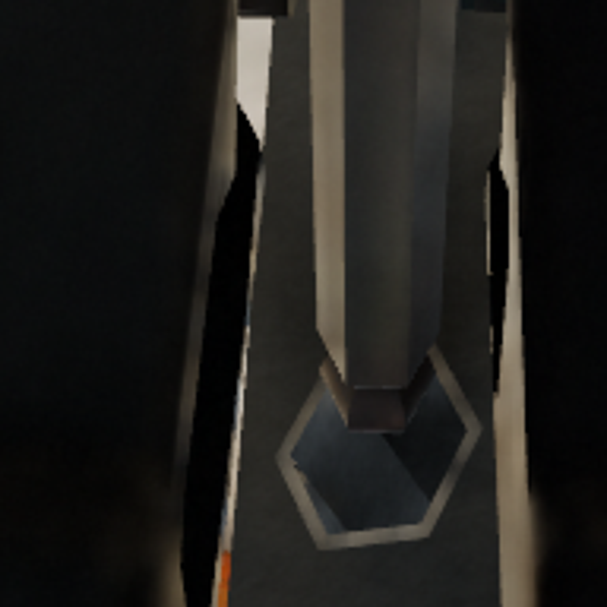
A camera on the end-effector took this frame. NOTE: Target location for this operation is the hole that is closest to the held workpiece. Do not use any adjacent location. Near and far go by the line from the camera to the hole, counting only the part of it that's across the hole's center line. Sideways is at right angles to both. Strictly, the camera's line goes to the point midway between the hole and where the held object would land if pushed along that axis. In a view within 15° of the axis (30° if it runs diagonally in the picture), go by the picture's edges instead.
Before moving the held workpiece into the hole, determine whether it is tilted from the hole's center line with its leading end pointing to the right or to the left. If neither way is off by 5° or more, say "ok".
left

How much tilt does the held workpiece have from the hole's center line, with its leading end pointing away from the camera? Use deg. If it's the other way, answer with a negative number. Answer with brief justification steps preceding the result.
Leading end at [377, 395]
50 mm back along its center line: [389, 47]
If it were straight, that would be at [129, 37]
The difference has a component of 128.4 px nearer to the camera
At about 11.64 px/mm, that's 128.4 / 11.64 = 11.0 mm
Its rear end leans asin(11.0 / 50) = 13° that way, so its leading end points further from the camera
Answer: 13

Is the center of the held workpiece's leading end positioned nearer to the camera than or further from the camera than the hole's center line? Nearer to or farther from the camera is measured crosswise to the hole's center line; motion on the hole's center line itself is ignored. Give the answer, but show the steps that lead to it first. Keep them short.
Leading end at [377, 395], hole at [377, 444]
Gap along the axis ≈ 1.2 mm
Pushed straight in, it lands at [382, 402]
Its miss has a component of 30.8 px further from the camera
Scale that way ≈ 10.8 px/mm
Offset = 30.8 / 10.8 = 2.9 mm
Answer: further

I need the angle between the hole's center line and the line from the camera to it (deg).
33

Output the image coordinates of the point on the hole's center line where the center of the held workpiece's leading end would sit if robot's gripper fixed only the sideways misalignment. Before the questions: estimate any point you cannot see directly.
[372, 437]
